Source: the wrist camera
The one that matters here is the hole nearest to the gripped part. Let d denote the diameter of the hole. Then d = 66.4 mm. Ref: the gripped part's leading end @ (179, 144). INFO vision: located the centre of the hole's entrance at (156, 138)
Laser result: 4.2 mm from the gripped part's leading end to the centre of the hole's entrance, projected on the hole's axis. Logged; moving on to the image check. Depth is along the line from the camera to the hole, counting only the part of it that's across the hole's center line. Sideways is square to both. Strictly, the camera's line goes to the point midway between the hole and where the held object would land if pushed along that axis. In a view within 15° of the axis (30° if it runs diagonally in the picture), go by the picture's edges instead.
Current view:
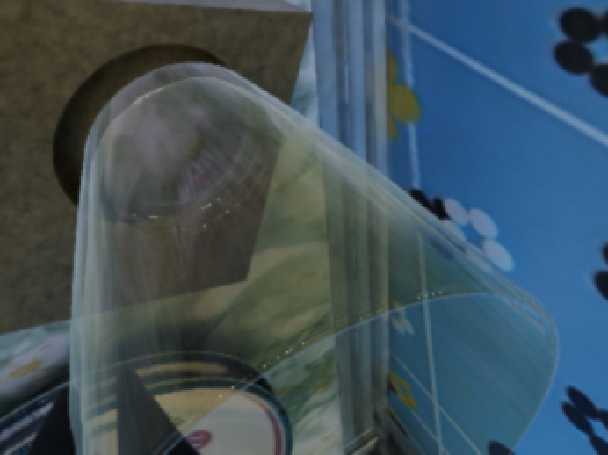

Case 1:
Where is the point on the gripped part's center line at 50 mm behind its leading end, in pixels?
(238, 269)
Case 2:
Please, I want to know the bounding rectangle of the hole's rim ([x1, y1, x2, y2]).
[52, 43, 245, 223]
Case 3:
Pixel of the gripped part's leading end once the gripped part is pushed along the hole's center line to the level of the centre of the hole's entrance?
(174, 137)
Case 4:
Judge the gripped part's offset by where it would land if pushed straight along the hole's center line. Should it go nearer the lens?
Yes
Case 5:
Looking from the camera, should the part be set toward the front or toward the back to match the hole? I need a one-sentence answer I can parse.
It should be set toward the front.
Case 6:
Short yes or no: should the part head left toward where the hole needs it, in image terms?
Yes
